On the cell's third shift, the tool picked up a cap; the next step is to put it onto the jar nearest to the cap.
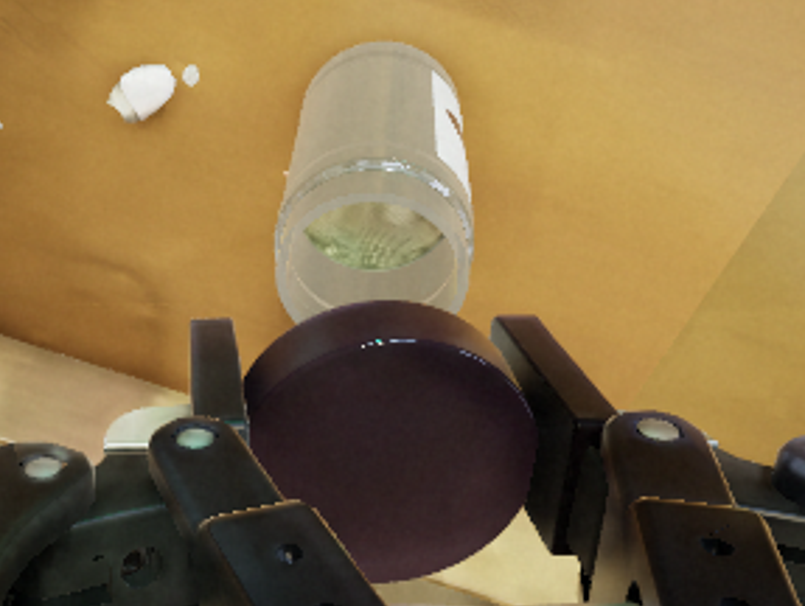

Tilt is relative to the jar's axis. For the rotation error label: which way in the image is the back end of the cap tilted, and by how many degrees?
Right, 11°

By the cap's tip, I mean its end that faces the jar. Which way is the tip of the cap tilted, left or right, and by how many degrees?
Left, 11 degrees

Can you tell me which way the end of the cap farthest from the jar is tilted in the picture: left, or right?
Right

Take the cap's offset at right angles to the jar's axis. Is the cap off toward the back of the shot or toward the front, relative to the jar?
Toward the front

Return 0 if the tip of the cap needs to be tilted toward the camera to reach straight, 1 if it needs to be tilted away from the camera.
0

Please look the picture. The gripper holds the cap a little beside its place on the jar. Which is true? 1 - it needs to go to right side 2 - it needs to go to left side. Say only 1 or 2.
2
